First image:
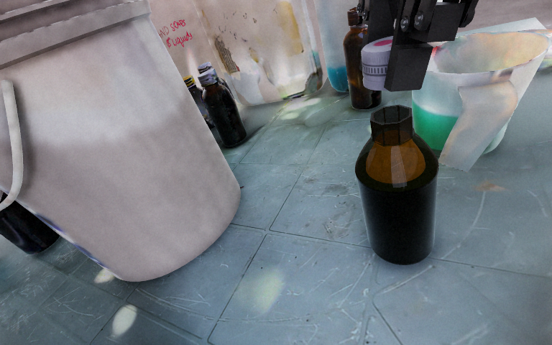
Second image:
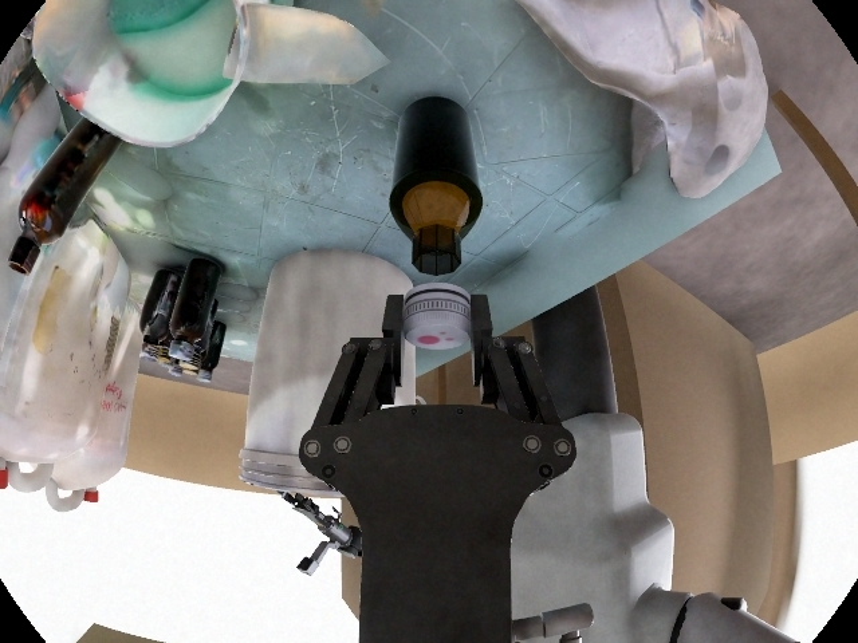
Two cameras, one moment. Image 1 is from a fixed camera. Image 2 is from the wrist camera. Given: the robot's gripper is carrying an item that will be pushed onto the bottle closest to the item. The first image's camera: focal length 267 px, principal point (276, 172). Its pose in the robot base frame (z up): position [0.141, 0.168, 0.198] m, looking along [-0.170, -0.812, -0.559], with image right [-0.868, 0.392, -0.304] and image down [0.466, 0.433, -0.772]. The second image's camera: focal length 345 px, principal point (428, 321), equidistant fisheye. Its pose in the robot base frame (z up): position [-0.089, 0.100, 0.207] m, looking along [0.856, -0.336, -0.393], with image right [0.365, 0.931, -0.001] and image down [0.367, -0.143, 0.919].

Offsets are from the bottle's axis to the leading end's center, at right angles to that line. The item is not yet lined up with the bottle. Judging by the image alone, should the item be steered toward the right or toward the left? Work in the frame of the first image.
Toward the left

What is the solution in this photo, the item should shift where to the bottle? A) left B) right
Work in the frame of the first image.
A

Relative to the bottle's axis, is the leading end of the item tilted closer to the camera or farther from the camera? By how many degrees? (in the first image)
Closer, 1°
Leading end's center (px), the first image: (391, 79)
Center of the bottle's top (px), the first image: (390, 114)
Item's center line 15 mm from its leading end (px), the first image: (390, 50)
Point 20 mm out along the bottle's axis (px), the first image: (388, 81)
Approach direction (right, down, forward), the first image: [0.30, 0.77, 0.56]
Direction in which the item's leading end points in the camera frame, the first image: [0.27, 0.79, 0.56]
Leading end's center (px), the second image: (437, 299)
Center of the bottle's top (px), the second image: (436, 263)
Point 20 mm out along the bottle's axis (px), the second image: (437, 300)
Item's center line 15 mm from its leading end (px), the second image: (437, 330)
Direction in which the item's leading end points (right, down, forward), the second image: [0.01, -0.90, 0.43]
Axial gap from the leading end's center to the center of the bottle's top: 20 mm
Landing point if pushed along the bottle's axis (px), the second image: (436, 261)
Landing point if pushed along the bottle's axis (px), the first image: (393, 113)
